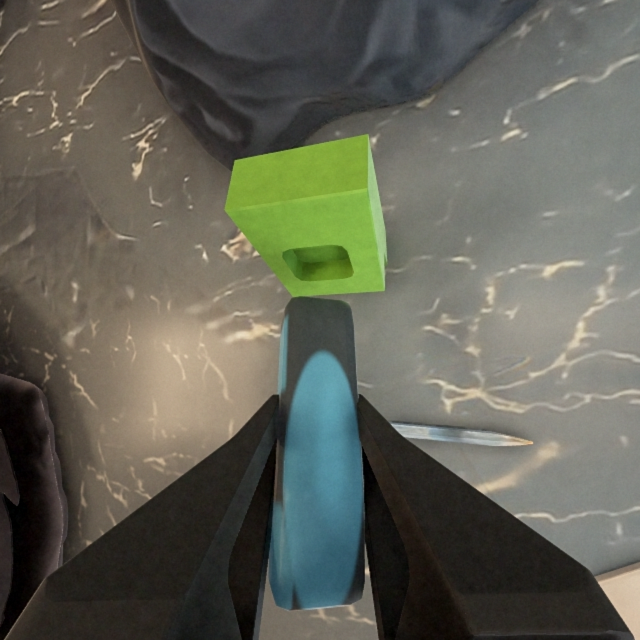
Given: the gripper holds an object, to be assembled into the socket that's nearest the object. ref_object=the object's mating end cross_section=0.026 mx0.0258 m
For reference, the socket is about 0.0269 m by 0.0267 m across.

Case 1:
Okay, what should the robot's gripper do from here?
Tilt the object's back end 3.6° left and 5.6° away from the camera, pivoting on its leading end. Twist it 27.1° counterclockwise, as seen from its back end. Shift the object 2.4 mm towards the camera. Then slide it straight in.
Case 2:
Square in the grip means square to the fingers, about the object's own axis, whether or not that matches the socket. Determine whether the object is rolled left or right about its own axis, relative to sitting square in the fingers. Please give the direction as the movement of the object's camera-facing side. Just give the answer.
Right
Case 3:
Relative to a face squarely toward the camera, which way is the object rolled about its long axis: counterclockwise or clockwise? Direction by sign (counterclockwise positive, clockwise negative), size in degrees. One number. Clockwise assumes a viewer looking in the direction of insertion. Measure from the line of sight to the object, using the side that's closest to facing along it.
-11.5
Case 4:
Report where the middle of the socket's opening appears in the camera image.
[319, 265]
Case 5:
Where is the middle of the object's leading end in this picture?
[315, 308]
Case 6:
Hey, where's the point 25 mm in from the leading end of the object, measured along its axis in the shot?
[315, 367]
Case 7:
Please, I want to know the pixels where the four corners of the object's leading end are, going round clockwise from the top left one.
[290, 291], [350, 297], [336, 322], [284, 317]
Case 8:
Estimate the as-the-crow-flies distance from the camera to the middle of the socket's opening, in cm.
13.3 cm
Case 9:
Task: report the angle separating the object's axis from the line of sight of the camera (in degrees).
61.3
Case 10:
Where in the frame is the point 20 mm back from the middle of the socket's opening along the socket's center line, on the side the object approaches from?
[316, 308]
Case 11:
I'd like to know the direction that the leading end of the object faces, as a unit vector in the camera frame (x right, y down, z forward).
[-0.01, -0.89, 0.45]
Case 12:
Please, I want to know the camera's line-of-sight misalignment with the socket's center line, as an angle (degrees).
59.0
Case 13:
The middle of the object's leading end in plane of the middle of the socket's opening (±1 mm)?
No
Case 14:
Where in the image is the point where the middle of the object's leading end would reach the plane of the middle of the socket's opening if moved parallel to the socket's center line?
[318, 267]
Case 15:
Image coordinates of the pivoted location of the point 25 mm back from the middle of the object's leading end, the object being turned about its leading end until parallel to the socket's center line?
[311, 369]
